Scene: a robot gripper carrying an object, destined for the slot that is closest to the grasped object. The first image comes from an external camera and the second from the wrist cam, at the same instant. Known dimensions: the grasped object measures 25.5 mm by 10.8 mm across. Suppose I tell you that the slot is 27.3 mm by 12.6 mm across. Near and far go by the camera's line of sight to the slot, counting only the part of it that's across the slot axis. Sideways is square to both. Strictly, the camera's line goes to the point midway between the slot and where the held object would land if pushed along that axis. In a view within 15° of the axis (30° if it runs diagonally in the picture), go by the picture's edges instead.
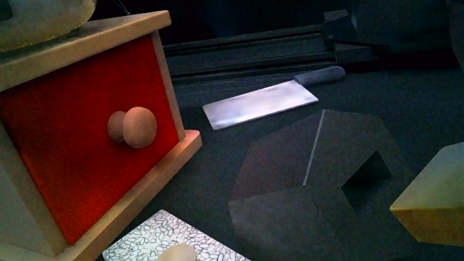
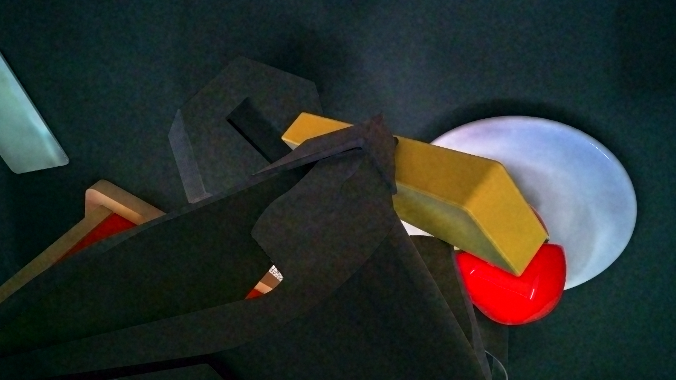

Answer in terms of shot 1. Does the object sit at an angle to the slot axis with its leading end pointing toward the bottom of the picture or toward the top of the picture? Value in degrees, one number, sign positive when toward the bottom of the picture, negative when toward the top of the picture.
-1
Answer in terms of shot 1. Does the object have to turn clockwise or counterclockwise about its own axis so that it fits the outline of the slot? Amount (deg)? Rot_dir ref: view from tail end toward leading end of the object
7 degrees clockwise
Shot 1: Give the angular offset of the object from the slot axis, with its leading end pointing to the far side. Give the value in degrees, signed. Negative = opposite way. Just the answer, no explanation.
21
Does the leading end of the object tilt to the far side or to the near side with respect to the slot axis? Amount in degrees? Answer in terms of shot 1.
21 degrees to the far side
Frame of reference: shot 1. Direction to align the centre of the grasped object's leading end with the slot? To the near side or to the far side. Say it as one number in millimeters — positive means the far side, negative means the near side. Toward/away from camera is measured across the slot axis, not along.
12.9
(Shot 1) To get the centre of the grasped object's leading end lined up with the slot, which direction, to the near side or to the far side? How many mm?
12.9 mm to the far side
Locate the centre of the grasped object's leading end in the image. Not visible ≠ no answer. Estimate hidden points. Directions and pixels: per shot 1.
[429, 192]
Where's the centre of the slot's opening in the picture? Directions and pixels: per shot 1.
[369, 182]
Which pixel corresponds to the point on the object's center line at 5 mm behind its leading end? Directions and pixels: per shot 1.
[444, 191]
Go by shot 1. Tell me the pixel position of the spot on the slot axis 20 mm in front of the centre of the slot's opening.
[423, 172]
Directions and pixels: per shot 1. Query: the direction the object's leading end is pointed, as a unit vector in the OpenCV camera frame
[-0.15, 0.25, 0.96]
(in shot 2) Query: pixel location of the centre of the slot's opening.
[263, 134]
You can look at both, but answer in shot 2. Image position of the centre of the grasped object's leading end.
[315, 149]
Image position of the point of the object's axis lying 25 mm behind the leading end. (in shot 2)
[358, 166]
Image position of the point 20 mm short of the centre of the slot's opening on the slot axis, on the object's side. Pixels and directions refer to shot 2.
[279, 122]
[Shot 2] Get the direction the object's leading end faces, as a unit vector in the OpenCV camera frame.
[-0.52, -0.26, 0.81]
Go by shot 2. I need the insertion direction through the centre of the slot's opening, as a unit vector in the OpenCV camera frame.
[-0.41, 0.09, 0.91]
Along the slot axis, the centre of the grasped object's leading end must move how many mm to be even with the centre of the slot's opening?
27.3 mm
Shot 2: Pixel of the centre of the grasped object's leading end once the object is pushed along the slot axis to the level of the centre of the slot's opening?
[289, 161]
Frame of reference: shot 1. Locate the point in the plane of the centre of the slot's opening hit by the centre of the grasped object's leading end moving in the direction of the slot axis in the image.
[348, 203]
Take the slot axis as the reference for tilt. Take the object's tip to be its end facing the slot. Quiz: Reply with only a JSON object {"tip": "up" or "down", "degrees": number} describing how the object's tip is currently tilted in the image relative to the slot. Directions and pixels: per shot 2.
{"tip": "up", "degrees": 21}
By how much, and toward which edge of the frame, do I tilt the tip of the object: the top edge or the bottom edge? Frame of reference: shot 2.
21° toward the bottom edge
